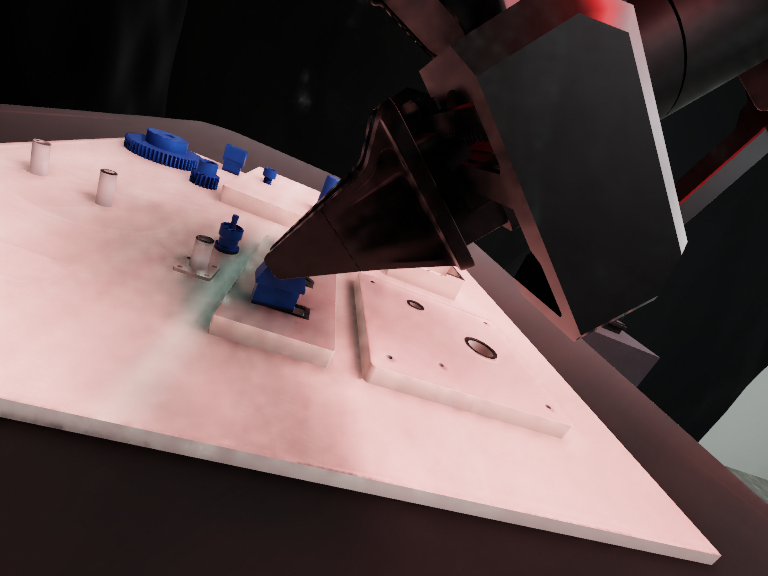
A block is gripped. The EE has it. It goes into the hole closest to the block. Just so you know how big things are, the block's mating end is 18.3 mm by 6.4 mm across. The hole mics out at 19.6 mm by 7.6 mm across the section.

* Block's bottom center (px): (271, 304)
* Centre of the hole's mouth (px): (283, 305)
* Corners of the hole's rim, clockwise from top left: (264, 295), (305, 309), (303, 316), (261, 302)
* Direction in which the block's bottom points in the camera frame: [-0.41, 0.86, 0.31]
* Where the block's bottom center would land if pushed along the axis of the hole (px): (271, 306)
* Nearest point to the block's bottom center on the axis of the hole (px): (284, 304)
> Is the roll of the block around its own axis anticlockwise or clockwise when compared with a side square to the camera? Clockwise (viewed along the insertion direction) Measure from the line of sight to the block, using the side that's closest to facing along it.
Anticlockwise
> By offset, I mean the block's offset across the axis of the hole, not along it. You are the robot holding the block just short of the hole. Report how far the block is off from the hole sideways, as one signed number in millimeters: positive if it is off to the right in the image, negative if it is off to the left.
-5.2 mm
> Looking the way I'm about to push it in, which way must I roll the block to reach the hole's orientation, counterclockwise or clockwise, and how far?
Clockwise, 13°.
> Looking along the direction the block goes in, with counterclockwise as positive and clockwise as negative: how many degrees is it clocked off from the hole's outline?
13°
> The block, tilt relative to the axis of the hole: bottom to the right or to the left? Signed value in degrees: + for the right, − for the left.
-1
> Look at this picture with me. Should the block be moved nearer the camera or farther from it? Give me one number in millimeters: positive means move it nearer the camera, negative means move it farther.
-4.3 mm
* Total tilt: 1°
